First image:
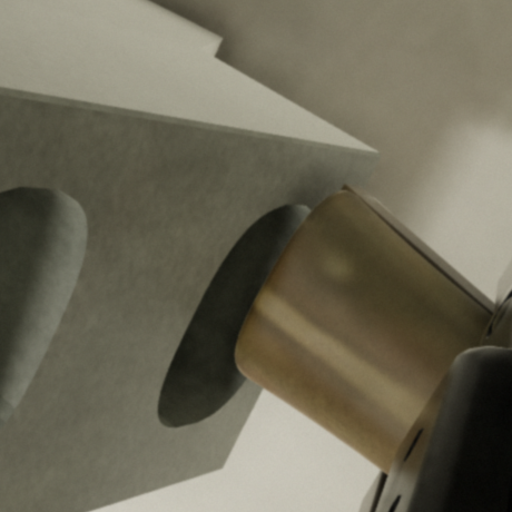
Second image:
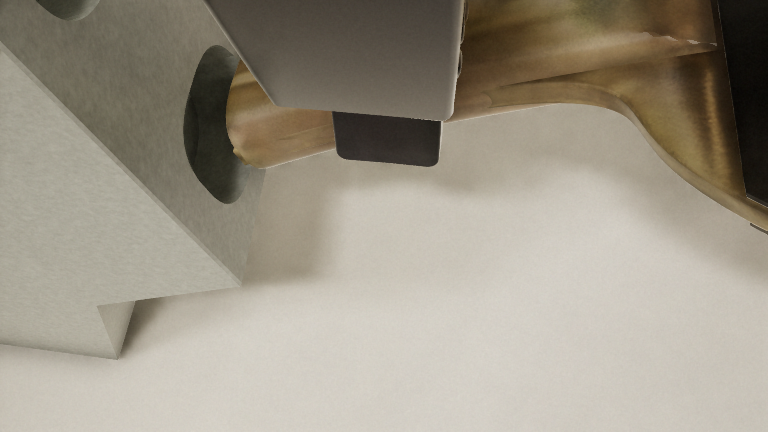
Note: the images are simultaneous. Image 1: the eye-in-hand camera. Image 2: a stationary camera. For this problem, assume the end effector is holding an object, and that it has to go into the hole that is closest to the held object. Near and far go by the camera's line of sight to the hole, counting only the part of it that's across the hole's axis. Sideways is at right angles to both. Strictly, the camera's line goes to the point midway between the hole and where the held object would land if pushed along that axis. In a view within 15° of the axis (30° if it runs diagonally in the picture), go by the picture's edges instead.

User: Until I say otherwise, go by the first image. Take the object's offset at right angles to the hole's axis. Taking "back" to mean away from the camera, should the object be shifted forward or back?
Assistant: forward

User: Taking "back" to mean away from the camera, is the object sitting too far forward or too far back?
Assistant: too far back

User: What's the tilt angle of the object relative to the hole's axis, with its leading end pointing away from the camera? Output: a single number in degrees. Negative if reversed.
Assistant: 1

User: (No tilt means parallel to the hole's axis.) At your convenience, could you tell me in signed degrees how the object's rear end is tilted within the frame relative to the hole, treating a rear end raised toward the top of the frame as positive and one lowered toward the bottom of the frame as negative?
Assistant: -4°
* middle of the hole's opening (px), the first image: [240, 317]
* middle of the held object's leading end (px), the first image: [297, 276]
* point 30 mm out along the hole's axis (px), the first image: [404, 434]
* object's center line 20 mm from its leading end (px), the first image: [400, 356]
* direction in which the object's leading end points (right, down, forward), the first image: [-0.70, -0.50, 0.50]
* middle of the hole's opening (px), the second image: [224, 122]
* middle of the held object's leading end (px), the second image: [253, 105]
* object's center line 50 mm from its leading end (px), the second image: [451, 62]
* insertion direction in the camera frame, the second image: [-0.93, 0.15, 0.34]
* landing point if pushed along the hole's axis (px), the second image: [241, 107]
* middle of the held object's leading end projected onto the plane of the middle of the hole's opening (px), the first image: [281, 265]
